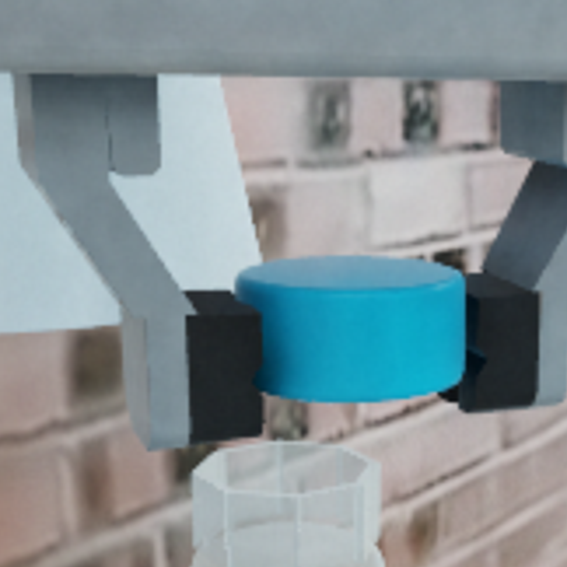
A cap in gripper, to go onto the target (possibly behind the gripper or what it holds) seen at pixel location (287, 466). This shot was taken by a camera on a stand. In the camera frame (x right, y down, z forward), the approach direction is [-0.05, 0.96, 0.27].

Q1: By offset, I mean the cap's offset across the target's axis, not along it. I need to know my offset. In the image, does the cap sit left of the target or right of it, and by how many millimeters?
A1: Right of it, 8.9 mm
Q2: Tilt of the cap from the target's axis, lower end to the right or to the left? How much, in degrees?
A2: Right, 1.2 degrees
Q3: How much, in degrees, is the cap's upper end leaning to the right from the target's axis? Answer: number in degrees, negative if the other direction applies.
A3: -1.2
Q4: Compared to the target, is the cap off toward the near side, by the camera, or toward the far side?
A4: Toward the far side, 2.4 mm.
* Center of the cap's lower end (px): [352, 377]
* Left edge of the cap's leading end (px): [238, 379]
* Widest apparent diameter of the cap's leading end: 224 px
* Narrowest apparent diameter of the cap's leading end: 53 px
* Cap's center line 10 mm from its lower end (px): [351, 306]
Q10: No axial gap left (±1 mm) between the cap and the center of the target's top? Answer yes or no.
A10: No
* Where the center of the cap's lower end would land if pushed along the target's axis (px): [351, 461]
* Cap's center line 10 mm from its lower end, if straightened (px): [353, 307]
